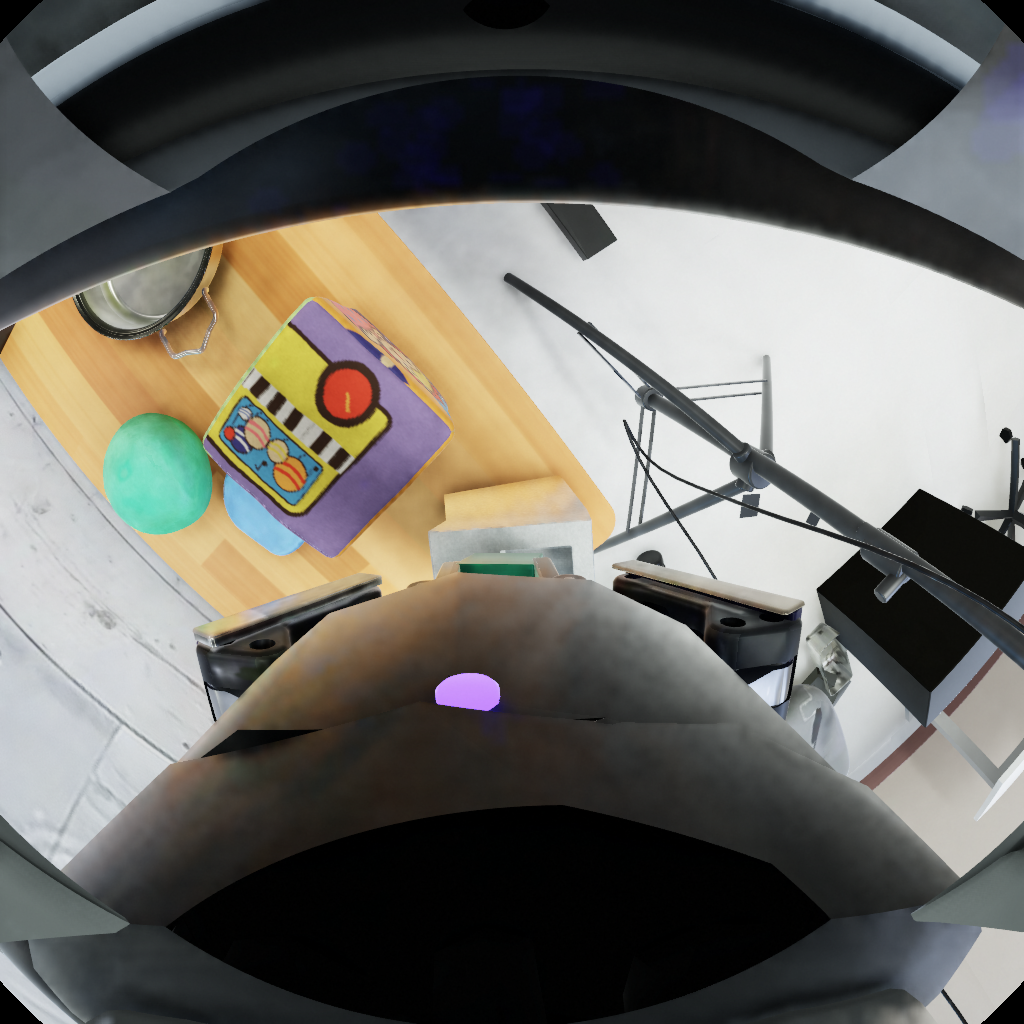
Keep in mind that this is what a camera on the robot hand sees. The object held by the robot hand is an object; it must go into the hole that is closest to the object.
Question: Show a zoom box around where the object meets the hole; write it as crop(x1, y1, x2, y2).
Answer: crop(410, 430, 670, 690)
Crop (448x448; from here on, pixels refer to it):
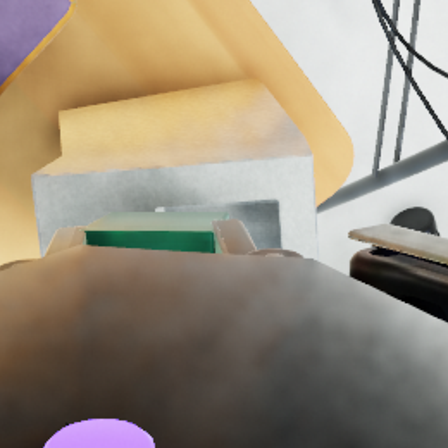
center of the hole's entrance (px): [221, 262]
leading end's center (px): [170, 269]
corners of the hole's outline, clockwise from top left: [154, 207], [279, 198], [286, 314], [166, 322]
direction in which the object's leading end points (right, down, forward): [0.17, -0.07, 0.98]
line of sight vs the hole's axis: 16°
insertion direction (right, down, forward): [0.10, -0.13, 0.99]
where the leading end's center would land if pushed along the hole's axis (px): [172, 264]
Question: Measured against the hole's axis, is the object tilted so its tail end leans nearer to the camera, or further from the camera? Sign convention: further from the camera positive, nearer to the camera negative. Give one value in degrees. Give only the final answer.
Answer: -2
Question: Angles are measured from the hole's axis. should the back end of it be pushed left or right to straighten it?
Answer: right
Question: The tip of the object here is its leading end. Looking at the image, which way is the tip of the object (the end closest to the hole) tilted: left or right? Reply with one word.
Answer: right
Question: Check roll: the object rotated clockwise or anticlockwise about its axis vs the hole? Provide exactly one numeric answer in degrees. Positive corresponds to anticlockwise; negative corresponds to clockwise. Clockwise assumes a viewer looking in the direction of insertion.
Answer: -3
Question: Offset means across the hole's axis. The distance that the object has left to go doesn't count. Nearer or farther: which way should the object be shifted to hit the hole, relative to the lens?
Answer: Nearer
